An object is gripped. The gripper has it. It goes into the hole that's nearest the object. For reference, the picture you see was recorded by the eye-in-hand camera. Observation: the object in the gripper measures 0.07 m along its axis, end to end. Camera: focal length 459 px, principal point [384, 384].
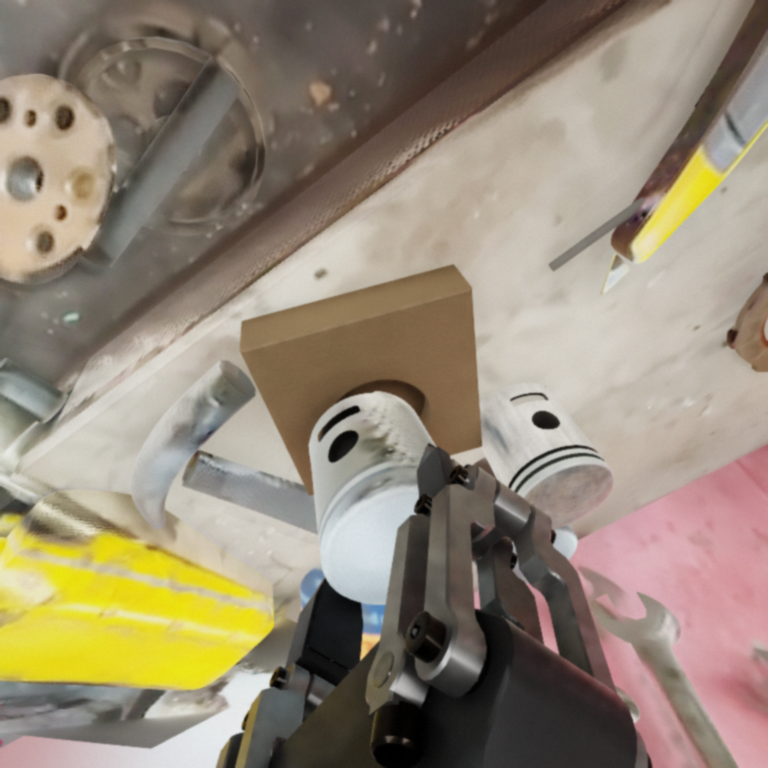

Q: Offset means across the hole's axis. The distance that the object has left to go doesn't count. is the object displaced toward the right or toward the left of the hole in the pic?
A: toward the left
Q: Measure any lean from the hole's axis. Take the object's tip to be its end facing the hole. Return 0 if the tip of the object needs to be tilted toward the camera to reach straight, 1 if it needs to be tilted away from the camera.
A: 0
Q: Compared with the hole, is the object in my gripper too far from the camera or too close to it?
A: It's too close to the camera.
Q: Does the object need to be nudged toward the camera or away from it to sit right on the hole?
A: Away from it
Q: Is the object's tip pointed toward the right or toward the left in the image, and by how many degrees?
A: Toward the left, 3°
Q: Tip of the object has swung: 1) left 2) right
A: 1
